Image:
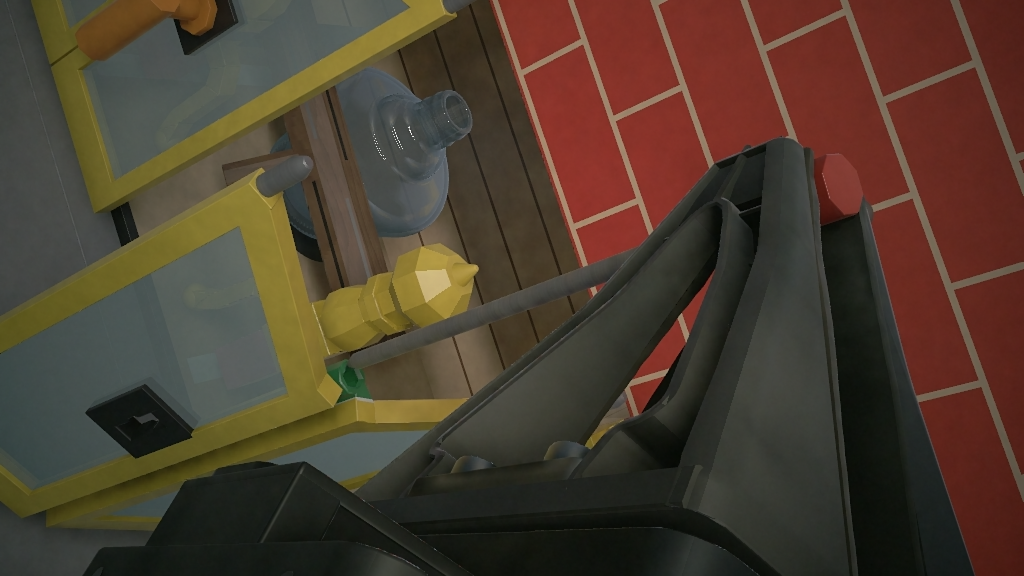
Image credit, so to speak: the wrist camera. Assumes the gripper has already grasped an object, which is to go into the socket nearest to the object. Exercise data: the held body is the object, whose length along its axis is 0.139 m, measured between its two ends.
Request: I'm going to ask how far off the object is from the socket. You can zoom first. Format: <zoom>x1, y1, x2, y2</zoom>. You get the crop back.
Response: <zoom>320, 310, 490, 480</zoom>
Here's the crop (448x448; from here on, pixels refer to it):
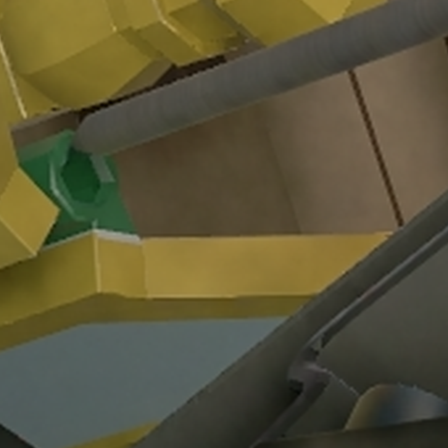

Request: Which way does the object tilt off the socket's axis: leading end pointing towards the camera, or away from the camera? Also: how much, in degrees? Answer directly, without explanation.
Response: away, 16°

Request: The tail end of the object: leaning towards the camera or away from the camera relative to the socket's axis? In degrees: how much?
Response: towards, 16°

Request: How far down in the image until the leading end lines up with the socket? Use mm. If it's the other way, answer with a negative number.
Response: +3

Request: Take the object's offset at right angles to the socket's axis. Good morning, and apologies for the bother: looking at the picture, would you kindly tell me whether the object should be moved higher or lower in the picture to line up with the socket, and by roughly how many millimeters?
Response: Lower, by 3 mm

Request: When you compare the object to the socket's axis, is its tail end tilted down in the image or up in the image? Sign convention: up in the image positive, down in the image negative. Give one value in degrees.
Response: 0

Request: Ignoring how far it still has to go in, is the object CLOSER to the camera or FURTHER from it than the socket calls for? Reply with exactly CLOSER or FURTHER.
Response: CLOSER

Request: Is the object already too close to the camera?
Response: Yes

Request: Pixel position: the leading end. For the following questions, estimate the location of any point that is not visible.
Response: x=77, y=142

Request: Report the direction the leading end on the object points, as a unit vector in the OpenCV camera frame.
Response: [-0.62, 0.24, 0.75]

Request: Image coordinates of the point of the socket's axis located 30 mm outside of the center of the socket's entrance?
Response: x=332, y=86

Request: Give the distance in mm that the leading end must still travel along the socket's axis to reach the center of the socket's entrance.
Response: 2 mm

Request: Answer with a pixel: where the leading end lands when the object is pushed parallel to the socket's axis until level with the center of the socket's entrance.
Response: x=63, y=147
